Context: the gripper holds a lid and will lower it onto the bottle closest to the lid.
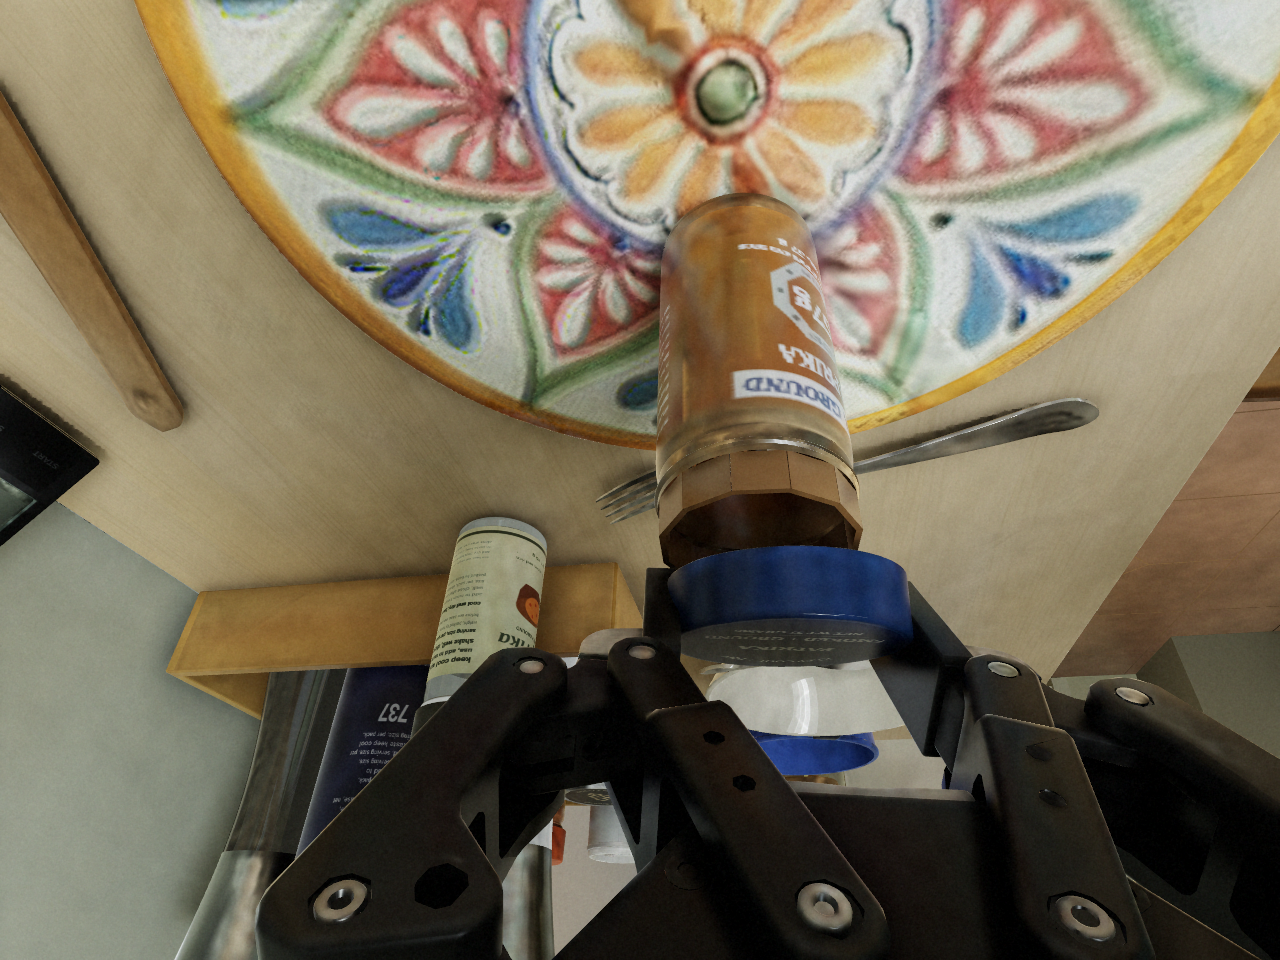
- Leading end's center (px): (783, 583)
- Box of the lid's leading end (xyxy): [667, 545, 906, 612]

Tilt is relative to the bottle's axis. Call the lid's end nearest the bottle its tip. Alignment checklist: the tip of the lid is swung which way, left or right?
right

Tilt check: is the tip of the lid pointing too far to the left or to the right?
right

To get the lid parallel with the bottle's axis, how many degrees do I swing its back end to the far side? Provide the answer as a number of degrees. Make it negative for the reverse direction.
-11

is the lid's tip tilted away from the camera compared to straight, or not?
no
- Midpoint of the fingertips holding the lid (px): (770, 607)
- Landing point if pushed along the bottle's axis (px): (780, 555)

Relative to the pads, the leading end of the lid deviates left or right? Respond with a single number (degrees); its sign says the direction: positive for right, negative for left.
-1
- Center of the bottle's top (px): (758, 548)
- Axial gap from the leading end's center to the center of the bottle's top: 7.2 mm

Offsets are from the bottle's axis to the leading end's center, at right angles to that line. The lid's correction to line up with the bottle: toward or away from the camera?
Toward
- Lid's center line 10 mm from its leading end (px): (786, 629)
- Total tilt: 11°
